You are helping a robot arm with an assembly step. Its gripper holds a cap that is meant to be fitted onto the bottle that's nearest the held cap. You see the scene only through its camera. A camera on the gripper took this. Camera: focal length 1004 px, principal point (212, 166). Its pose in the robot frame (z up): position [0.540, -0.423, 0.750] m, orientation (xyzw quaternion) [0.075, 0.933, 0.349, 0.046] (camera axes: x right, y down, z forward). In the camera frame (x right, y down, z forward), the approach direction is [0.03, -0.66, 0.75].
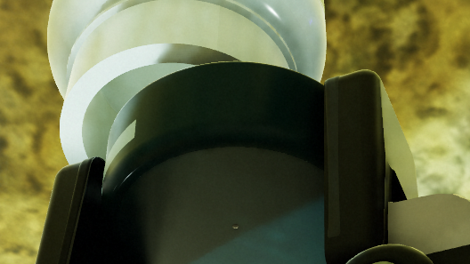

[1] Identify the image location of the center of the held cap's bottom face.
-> (235, 153)
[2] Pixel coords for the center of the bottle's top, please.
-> (176, 141)
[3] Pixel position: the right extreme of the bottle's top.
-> (295, 148)
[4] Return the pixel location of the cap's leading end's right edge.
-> (362, 158)
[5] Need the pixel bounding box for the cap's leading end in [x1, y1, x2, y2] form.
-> [108, 60, 364, 230]
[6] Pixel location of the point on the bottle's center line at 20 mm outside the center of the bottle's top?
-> (168, 227)
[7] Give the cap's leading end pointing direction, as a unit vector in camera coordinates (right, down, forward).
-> [0.02, -0.75, 0.66]
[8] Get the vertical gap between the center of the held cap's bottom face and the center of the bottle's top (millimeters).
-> 4
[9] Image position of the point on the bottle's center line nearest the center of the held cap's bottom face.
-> (175, 157)
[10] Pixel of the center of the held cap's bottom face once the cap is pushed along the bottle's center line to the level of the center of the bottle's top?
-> (236, 137)
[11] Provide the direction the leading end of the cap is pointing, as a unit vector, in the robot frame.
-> [-0.01, -0.13, -0.99]
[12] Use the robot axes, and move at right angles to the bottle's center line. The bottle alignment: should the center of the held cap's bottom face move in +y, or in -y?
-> -y
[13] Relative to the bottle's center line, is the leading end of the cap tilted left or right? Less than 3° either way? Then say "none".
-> none
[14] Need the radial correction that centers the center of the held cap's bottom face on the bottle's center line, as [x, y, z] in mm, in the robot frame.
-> [9.6, -0.6, 0.0]
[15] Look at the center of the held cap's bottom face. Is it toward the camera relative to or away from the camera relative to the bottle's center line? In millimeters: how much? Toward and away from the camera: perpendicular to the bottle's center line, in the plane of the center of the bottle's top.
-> 1 mm toward
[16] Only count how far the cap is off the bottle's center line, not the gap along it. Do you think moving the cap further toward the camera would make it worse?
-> Yes
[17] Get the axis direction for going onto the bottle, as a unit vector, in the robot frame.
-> [0.00, 0.00, -1.00]
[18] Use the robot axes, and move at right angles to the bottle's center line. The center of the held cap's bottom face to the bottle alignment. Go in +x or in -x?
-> +x
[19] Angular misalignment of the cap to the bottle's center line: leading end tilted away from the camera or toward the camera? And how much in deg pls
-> 8° toward
